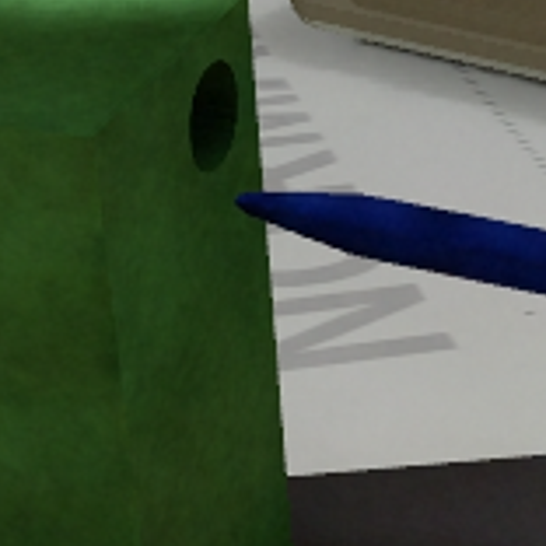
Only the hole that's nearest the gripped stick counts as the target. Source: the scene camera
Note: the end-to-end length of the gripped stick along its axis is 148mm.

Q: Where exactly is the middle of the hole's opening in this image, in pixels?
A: (214, 116)

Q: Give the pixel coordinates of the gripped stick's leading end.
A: (236, 200)

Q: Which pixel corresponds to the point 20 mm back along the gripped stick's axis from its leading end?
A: (430, 239)

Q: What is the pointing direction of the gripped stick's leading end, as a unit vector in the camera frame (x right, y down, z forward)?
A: [-0.95, -0.20, 0.24]

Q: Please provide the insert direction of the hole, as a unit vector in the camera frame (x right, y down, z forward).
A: [-0.90, -0.14, 0.40]

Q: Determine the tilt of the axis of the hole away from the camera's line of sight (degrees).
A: 66

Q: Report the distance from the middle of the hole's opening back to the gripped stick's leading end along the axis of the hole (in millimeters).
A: 4

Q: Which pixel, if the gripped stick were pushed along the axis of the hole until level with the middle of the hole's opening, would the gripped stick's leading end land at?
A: (201, 195)

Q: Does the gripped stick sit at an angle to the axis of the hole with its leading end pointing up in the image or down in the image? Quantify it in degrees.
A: 3° up

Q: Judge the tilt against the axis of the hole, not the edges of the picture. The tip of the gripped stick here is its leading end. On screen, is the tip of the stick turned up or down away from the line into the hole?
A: up

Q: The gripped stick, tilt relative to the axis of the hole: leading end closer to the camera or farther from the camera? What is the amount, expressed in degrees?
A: 10° closer

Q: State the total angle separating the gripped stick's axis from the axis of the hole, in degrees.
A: 10
